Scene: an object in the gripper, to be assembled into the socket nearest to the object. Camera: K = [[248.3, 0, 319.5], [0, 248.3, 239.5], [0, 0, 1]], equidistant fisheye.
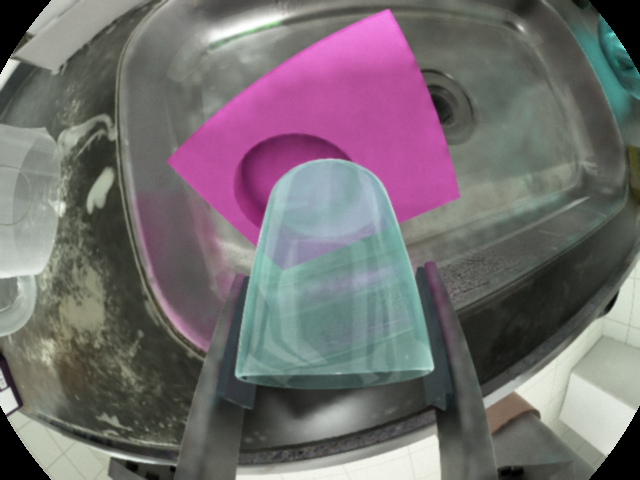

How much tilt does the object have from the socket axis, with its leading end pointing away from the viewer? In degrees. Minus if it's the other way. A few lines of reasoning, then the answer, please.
Leading end at x=328, y=204
50 mm back along its center line: x=332, y=317
If it were straight, that would be at x=332, y=309
The difference has a component of 9.7 px away from the viewer
At about 1.53 px/mm, that's 9.7 / 1.53 = 6.3 mm
Its back end leans asin(6.3 / 50) = 7° that way, so its leading end points toward the viewer
So: -7

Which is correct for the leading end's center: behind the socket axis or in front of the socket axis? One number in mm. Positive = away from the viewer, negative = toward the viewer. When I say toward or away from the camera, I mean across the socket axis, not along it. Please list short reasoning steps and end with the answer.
Leading end at x=328, y=204, socket at x=296, y=194
Gap along the axis ≈ 6.2 mm
Pushed straight in, it lands at x=328, y=196
Its miss has a component of 1.5 px away from the viewer
Scale that way ≈ 1.81 px/mm
Offset = 1.5 / 1.81 = 0.8 mm
So: 0.8
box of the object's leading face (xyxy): [271, 157, 385, 239]
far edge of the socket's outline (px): x=297, y=239
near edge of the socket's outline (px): x=296, y=133
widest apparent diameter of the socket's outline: 128 px
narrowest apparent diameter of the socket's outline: 105 px
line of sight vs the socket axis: 35 deg
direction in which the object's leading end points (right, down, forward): [-0.01, -0.79, 0.61]
